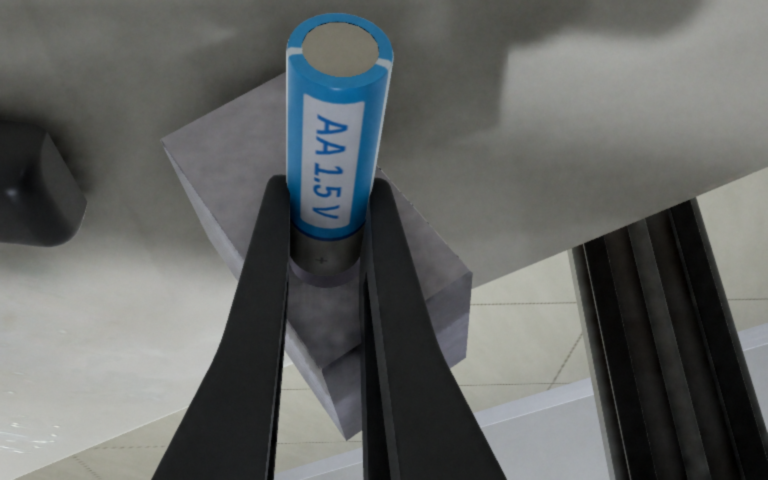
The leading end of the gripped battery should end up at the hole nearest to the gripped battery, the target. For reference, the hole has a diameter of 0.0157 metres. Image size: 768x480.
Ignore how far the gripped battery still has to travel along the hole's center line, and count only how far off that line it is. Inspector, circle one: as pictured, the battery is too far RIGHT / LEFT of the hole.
Left
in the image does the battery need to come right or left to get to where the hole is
right
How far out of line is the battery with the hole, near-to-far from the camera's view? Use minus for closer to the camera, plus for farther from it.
-1.9 mm
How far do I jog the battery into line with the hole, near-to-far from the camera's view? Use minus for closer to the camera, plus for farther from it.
+1.9 mm
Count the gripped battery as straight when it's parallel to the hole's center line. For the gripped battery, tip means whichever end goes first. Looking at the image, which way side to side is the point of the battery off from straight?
Left
